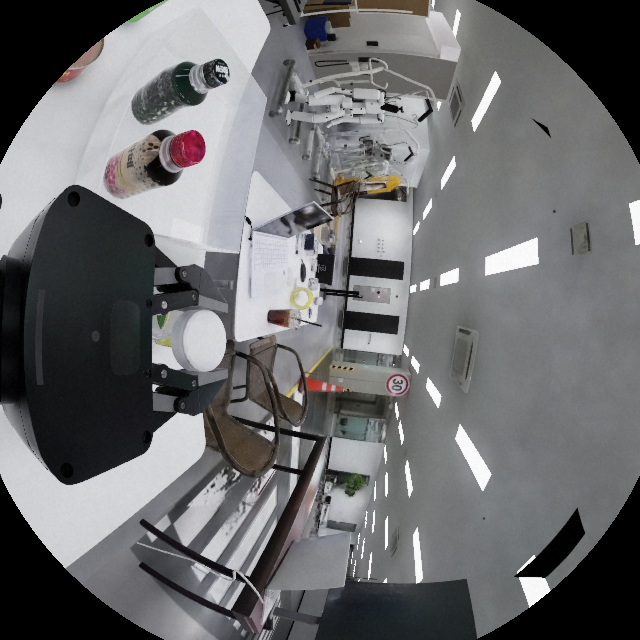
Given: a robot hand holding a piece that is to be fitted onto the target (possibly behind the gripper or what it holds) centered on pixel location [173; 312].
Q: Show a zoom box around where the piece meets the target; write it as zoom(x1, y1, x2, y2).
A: zoom(110, 240, 260, 390)
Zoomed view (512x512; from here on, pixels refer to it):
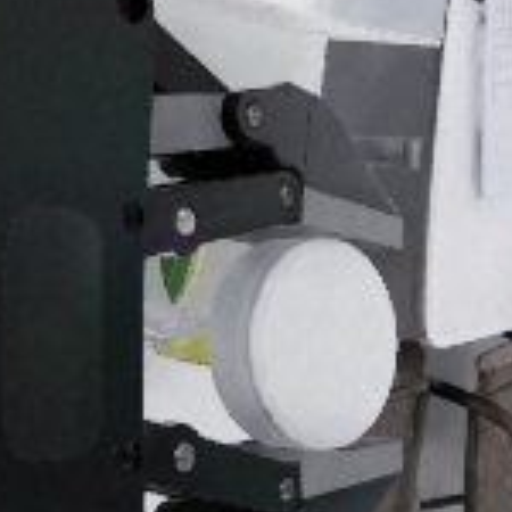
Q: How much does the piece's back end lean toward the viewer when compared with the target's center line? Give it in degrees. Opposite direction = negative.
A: +9
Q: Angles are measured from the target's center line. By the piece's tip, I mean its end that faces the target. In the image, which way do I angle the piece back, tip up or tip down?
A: Tip up
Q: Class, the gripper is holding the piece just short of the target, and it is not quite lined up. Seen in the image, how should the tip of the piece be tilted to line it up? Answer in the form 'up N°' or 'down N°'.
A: up 7°
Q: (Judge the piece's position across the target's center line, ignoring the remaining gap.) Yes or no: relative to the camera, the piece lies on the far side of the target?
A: Yes
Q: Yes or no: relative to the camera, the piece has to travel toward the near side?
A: Yes
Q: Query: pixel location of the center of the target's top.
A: [218, 248]
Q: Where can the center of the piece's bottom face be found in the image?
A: [288, 343]
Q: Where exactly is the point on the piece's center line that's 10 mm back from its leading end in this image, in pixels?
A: [324, 343]
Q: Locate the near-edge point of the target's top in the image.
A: [154, 233]
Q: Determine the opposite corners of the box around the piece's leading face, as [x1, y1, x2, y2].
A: [206, 238, 357, 447]
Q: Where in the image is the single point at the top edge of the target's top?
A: [234, 160]
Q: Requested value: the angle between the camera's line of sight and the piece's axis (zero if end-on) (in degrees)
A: 42°
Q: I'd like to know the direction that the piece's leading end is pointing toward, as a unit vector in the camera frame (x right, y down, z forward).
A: [-0.95, 0.04, 0.32]
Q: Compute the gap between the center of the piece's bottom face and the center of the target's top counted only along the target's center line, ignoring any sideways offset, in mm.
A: 18 mm
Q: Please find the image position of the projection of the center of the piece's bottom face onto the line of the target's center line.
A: [285, 257]
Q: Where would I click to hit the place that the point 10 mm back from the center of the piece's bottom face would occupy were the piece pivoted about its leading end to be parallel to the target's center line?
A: [328, 350]
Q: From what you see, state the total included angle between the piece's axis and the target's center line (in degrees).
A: 11°
